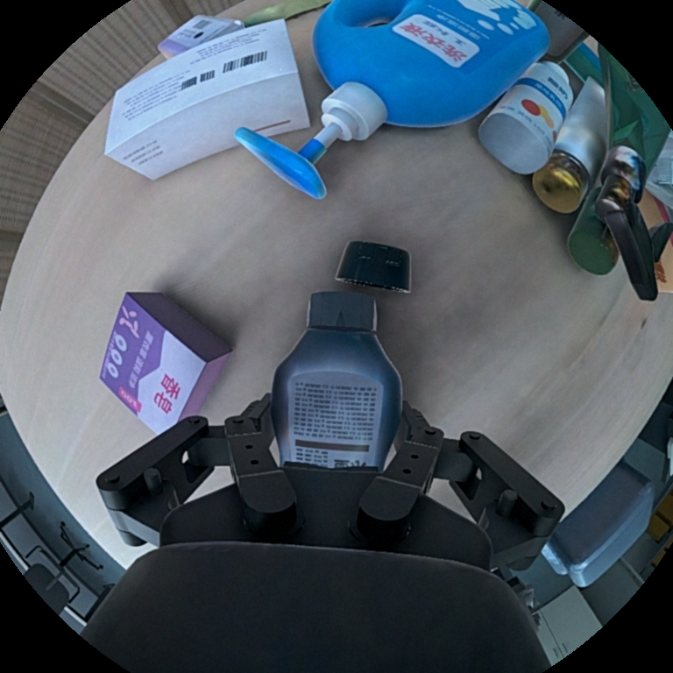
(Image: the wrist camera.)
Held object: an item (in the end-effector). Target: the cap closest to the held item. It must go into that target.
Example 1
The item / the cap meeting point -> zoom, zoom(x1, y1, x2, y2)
zoom(180, 220, 440, 480)
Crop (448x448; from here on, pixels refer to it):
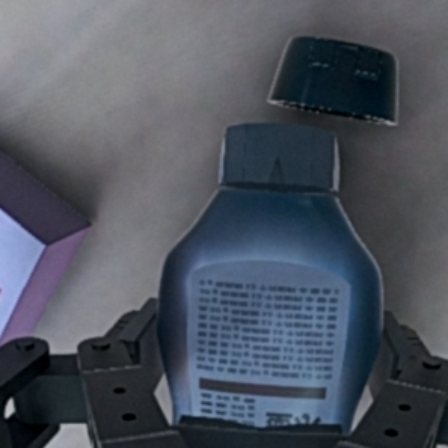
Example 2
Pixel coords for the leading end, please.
(281, 134)
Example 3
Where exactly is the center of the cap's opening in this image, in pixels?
(331, 112)
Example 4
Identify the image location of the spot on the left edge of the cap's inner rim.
(275, 102)
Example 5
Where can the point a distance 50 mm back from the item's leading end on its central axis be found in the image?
(270, 303)
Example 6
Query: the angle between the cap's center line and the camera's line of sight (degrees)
87 degrees
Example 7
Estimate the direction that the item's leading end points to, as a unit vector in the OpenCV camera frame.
[0.06, -1.00, 0.05]
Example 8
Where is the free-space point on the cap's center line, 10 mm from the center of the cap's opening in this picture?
(325, 144)
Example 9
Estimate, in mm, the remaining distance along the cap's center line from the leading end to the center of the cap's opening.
9.2 mm
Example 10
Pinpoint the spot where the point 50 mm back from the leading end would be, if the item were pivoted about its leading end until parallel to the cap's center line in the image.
(254, 292)
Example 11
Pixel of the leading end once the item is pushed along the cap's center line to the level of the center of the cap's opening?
(286, 104)
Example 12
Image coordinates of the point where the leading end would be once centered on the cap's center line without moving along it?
(326, 142)
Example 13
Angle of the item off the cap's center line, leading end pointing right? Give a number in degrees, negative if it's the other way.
-7
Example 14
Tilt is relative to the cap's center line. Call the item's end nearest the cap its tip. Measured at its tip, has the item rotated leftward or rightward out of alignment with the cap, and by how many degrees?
Leftward, 7°
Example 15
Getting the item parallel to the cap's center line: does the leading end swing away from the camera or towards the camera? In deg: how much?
Towards, 12 degrees
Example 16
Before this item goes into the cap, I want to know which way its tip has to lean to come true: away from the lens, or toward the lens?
Toward the lens
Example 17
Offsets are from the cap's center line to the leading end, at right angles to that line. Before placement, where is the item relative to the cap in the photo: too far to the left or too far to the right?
It's too far to the left.
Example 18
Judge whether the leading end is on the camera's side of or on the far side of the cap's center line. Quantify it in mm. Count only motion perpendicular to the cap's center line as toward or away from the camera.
Unclear from this view: somewhere between 10.0 mm to the camera's side and 20.0 mm to the far side. A closer look or another angle would help.
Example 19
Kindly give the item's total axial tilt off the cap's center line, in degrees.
14 degrees
